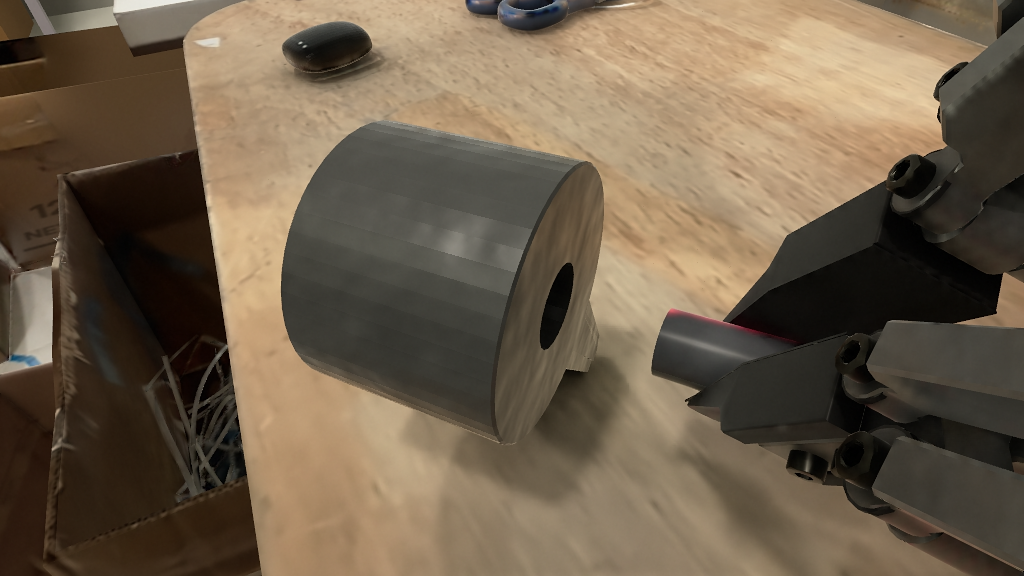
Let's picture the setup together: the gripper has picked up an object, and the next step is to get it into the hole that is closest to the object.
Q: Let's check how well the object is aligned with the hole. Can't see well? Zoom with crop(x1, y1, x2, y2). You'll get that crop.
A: crop(510, 220, 780, 490)
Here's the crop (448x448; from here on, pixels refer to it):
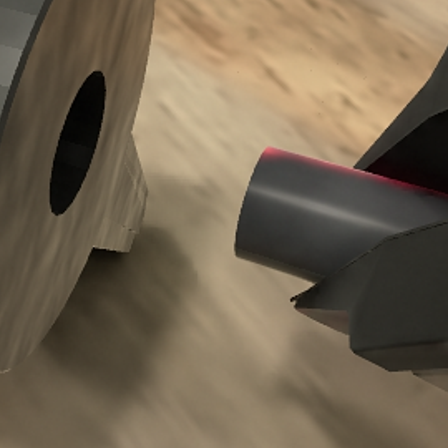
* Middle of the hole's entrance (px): [78, 143]
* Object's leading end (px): [254, 202]
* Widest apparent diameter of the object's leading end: 116 px
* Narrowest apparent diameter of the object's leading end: 21 px
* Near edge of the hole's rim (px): [59, 137]
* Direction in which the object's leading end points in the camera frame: [-0.87, -0.25, 0.42]
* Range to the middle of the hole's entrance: 13.5 cm
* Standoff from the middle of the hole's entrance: 24.1 mm
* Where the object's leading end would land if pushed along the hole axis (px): [83, 150]
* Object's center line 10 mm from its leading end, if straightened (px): [331, 225]
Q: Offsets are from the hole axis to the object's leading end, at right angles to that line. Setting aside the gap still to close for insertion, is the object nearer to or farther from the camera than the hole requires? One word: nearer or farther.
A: farther
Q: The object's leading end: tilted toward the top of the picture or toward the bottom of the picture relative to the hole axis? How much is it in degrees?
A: Down, 0.1°
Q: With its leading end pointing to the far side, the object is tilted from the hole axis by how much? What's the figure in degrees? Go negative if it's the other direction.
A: 6.0
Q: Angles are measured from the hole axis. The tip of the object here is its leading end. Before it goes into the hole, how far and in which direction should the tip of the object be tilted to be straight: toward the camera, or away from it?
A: 6.0° toward the camera
